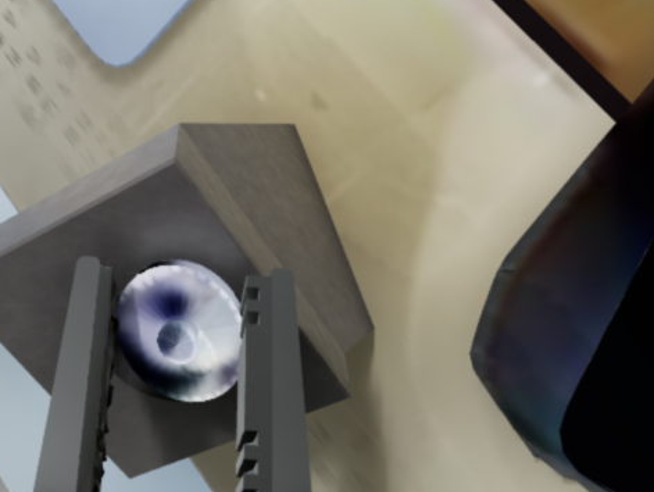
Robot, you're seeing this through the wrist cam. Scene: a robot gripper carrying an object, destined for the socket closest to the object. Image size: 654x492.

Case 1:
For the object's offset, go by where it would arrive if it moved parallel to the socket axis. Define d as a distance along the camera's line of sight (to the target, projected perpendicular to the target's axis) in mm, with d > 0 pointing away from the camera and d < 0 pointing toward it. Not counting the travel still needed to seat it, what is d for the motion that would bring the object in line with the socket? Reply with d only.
10.9
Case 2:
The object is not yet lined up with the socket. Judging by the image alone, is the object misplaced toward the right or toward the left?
Toward the right
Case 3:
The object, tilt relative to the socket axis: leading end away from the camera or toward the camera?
Away
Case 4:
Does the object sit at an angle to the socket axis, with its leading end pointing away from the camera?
Yes
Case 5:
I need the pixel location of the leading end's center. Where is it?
(184, 323)
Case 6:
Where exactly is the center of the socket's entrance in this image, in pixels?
(164, 348)
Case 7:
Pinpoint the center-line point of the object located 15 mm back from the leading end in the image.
(182, 349)
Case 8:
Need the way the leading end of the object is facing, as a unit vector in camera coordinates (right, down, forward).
[0.10, -0.12, 0.99]
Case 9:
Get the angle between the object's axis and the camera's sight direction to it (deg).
16 degrees
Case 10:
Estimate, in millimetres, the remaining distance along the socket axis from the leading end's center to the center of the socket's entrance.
4.8 mm
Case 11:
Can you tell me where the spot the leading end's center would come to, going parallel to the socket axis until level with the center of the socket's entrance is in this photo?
(186, 306)
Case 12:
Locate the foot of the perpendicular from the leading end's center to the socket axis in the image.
(162, 365)
